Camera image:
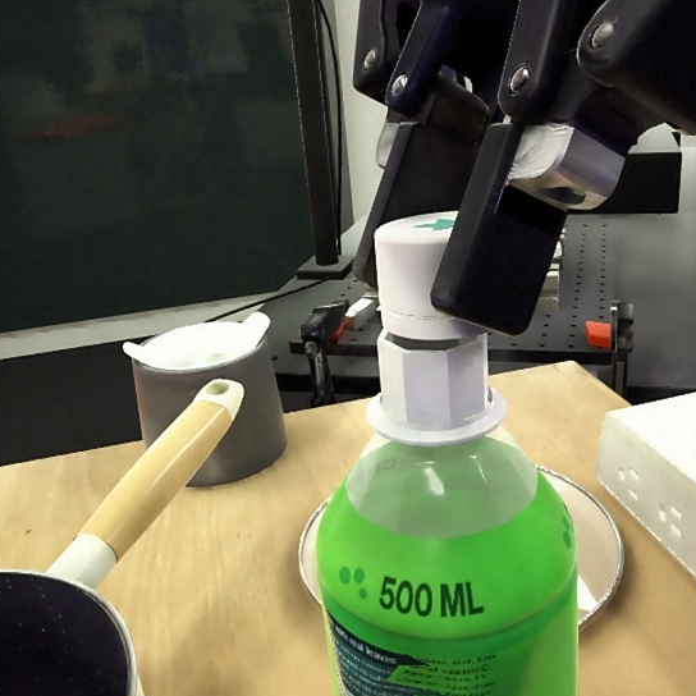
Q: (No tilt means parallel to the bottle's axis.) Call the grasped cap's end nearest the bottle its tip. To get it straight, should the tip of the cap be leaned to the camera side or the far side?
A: Lean it 3° to the far side.
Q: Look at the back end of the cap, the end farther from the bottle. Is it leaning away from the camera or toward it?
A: Away
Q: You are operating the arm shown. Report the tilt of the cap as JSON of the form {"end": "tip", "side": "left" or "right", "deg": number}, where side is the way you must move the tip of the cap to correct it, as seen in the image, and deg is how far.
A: {"end": "tip", "side": "left", "deg": 2}
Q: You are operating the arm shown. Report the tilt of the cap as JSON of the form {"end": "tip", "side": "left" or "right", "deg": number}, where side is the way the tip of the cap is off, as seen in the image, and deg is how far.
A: {"end": "tip", "side": "right", "deg": 2}
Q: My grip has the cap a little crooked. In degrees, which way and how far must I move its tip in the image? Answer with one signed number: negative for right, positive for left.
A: 2°
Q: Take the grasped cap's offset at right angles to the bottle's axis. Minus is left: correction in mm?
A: -4.1 mm
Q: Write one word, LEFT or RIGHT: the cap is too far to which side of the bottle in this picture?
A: RIGHT
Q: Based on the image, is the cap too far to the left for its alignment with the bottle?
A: No
